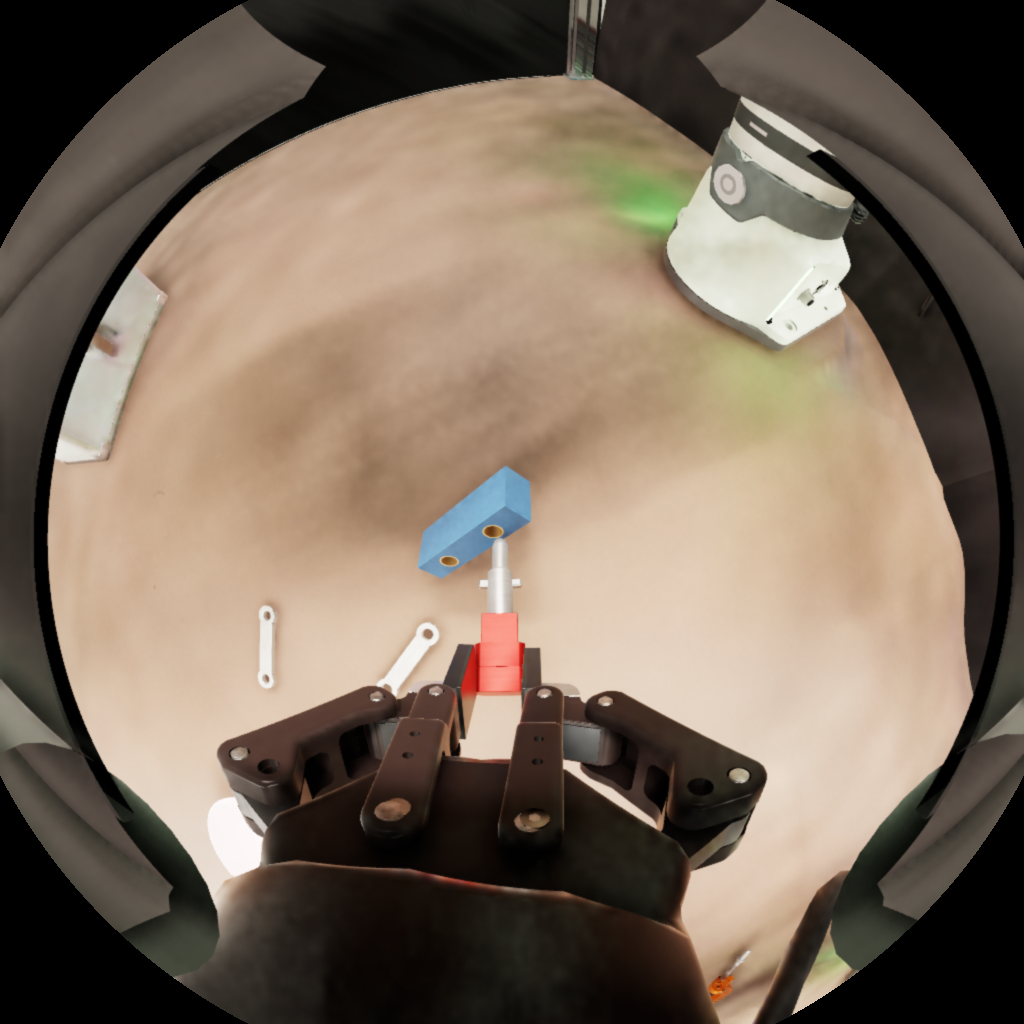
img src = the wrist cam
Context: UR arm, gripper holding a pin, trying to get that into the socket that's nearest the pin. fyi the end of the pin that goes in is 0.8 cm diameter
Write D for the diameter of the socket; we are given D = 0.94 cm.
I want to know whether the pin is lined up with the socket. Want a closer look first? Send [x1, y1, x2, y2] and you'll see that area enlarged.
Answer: [440, 510, 540, 610]
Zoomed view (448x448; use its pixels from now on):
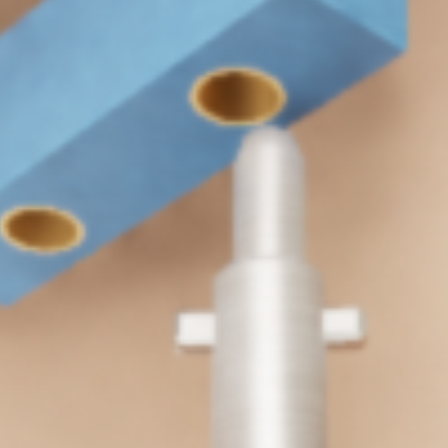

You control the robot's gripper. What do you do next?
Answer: Swing the pin's tail end 5 degrees towards the camera, pivoting on its leading end. Shift the pin 4 mm left. Then guide it straight in.

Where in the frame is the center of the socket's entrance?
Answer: [237, 97]

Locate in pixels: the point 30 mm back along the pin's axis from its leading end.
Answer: [269, 383]

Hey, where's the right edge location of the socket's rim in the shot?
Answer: [279, 98]

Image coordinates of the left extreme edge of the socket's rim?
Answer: [196, 96]

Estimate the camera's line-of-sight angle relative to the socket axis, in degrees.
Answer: 53 degrees

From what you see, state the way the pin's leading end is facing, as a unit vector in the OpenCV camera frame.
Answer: [-0.01, -0.82, 0.57]

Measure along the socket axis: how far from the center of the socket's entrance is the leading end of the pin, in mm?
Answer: 5 mm

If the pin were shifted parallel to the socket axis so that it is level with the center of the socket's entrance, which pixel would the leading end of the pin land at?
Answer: [270, 100]
